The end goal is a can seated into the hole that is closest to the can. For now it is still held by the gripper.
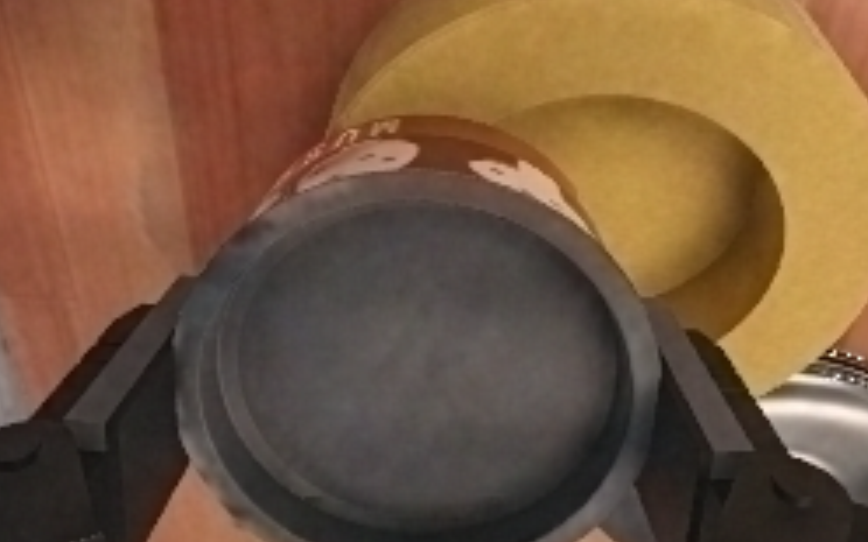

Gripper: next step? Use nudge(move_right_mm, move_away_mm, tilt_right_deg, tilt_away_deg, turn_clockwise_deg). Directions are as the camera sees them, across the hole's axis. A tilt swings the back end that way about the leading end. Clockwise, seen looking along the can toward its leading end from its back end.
nudge(29.7, 1.5, -2, 14, 0)
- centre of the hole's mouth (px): (595, 251)
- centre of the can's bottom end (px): (425, 282)
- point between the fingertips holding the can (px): (421, 332)
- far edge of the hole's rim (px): (589, 377)
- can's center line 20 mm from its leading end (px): (418, 352)
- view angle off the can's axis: 30 deg
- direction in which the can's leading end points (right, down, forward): [0.02, -0.30, 0.95]
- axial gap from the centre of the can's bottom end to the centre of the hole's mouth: 9.1 mm
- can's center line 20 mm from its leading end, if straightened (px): (415, 377)
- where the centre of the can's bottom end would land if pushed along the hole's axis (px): (429, 246)
